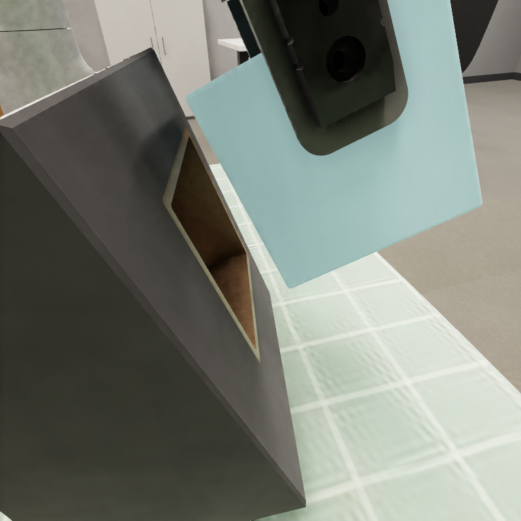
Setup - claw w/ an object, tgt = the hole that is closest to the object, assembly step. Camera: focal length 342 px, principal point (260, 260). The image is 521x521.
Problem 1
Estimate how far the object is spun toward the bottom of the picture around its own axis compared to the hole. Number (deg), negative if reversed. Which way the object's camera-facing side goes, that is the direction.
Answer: -7
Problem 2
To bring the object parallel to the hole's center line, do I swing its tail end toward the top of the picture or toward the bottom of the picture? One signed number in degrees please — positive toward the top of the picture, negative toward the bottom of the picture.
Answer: -5
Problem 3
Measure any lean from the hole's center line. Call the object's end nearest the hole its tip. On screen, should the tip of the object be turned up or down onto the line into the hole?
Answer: up
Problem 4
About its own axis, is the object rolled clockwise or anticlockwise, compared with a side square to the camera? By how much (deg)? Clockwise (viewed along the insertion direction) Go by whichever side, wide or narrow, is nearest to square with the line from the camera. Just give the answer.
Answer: anticlockwise, 14 degrees
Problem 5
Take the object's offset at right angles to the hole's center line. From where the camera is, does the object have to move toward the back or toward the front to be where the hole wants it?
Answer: back
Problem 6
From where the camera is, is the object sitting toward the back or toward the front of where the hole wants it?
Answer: front
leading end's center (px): (242, 177)
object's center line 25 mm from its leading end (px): (321, 137)
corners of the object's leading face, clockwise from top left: (183, 97), (204, 85), (271, 217), (288, 291)
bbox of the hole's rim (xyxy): [170, 135, 256, 351]
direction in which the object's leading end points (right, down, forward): [-0.90, 0.41, 0.17]
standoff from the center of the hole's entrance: 14 mm
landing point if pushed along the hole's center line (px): (199, 194)
